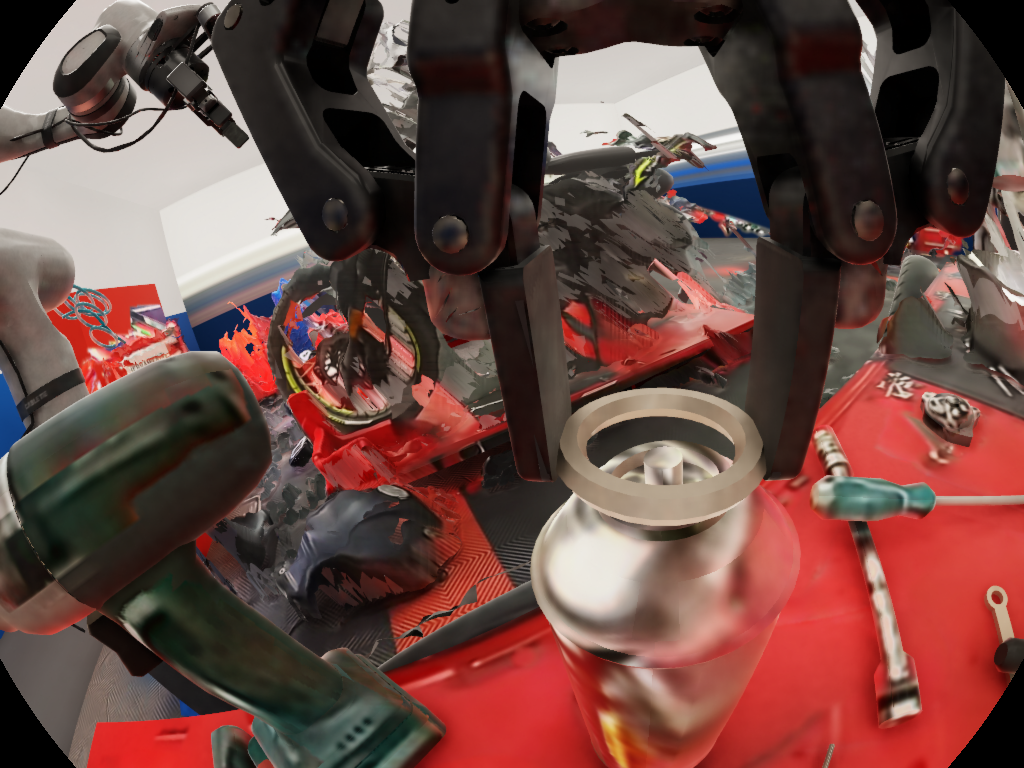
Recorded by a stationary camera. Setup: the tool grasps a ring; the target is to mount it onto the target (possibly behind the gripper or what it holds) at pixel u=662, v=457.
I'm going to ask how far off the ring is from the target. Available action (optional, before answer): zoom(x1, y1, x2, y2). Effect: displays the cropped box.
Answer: zoom(490, 350, 800, 660)
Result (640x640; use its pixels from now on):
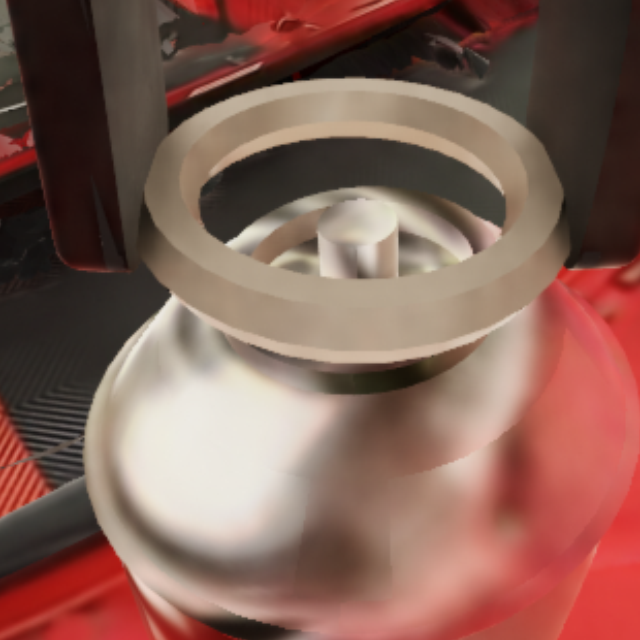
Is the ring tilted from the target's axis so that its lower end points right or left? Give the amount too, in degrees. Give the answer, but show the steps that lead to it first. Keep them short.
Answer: Lower end at [351, 219]
10 mm back along its center line: [356, 123]
If it were straight, that would be at [344, 125]
The difference has a component of 11.3 px right
At about 11.3 px/mm, that's 11.3 / 11.3 = 1.0 mm
Its rear end leans asin(1.0 / 10) = 6° that way, so its lower end points left
=> 6 degrees left
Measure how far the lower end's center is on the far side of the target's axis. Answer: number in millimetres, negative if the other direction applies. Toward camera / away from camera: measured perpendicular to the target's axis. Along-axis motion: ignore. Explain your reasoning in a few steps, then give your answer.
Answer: Lower end at [351, 219], target at [357, 222]
Gap along the axis ≈ 2.7 mm
Pushed straight on, it lands at [353, 242]
Its miss has a component of 20.3 px closer to the camera
Scale that way ≈ 6.11 px/mm
Offset = 20.3 / 6.11 = 3.3 mm
=> -3.3
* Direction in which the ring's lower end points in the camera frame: [0.14, 0.91, 0.39]
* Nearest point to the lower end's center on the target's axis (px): [355, 199]
